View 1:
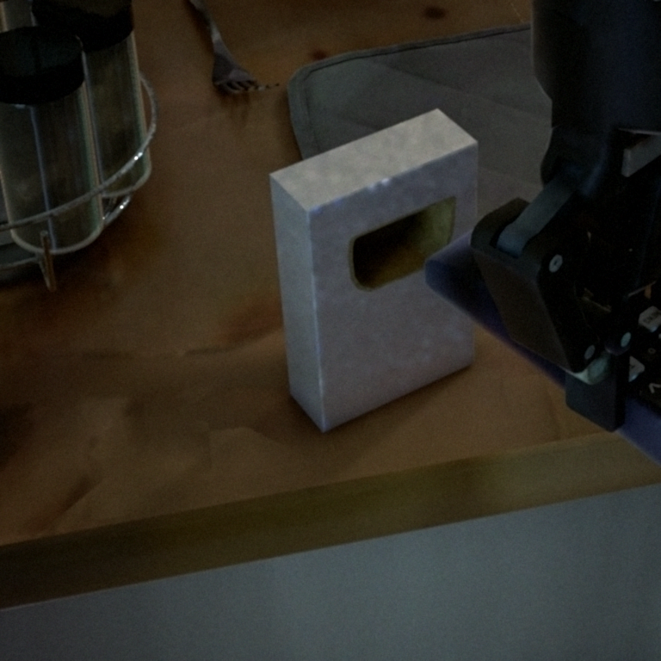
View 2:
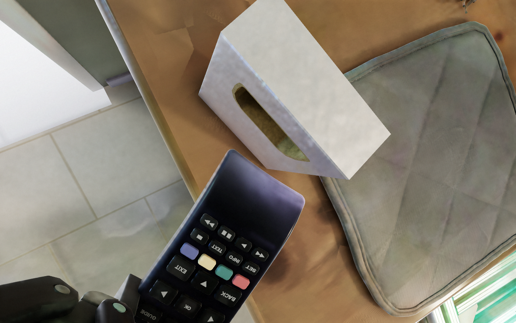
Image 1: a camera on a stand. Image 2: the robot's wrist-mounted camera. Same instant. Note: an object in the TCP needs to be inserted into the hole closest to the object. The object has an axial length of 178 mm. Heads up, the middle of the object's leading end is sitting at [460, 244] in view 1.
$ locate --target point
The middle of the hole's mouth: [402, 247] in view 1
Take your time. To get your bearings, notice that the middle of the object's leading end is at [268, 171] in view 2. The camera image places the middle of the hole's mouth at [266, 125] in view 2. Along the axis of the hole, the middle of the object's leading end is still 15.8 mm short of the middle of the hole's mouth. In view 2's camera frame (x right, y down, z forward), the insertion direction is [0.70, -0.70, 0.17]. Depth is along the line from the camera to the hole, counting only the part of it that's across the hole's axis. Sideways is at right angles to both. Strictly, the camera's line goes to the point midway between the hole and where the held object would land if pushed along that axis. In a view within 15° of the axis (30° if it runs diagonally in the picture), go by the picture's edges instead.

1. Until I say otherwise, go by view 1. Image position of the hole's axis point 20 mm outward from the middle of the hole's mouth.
[431, 275]

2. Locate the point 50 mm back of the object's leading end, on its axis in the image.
[559, 318]

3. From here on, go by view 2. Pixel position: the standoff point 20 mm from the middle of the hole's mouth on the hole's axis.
[237, 153]

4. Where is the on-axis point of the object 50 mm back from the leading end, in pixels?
[208, 258]

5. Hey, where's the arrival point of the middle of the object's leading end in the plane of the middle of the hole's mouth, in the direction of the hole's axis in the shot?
[291, 148]

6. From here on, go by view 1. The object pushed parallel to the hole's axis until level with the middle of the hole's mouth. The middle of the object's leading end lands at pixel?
[437, 222]

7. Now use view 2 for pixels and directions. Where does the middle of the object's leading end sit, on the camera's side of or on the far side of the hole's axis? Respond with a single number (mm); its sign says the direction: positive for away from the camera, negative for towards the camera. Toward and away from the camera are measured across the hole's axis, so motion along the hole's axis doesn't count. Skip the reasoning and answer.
-1.9

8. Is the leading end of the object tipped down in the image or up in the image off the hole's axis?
Up

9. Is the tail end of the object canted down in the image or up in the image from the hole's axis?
Down

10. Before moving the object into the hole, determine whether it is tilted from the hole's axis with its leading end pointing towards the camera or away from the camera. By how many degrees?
Towards, 10 deg

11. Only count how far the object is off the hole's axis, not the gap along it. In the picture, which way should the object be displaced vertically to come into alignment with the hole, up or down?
Up

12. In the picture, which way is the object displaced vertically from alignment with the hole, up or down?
Down

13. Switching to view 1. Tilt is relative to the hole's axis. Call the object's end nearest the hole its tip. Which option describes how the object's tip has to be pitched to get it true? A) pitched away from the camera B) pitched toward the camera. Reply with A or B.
A

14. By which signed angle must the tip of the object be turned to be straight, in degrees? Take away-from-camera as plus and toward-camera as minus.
+13°

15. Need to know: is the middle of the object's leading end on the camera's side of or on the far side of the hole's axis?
Far side

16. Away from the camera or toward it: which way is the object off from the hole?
away
